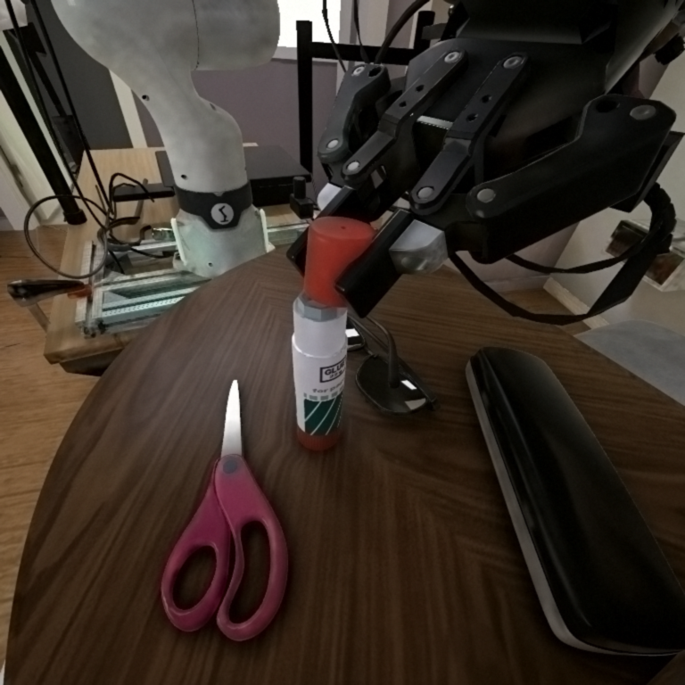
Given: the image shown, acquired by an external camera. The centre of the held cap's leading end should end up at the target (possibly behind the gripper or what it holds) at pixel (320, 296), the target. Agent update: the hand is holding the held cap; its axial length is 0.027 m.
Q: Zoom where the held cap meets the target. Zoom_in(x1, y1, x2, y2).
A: zoom_in(260, 190, 390, 320)
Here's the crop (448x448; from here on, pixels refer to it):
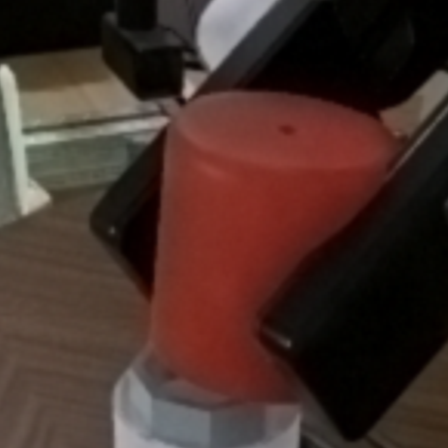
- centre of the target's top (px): [207, 365]
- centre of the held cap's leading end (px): [260, 345]
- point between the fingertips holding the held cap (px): [218, 332]
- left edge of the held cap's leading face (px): [149, 333]
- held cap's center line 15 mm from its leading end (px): [276, 229]
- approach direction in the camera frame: [-0.05, 0.74, 0.67]
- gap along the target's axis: 3.4 mm
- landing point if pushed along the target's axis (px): [259, 369]
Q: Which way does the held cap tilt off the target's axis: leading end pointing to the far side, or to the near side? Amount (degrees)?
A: 3° to the near side
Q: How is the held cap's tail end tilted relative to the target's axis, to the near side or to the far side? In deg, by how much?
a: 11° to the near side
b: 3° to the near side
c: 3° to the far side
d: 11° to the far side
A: c
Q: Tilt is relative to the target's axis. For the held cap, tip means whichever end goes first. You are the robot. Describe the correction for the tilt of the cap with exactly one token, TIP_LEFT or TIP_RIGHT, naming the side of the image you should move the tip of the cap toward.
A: TIP_RIGHT
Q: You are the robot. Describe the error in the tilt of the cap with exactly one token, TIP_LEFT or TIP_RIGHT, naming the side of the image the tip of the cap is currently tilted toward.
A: TIP_LEFT
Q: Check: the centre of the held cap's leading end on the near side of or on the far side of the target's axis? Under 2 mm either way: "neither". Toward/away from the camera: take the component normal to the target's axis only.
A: neither
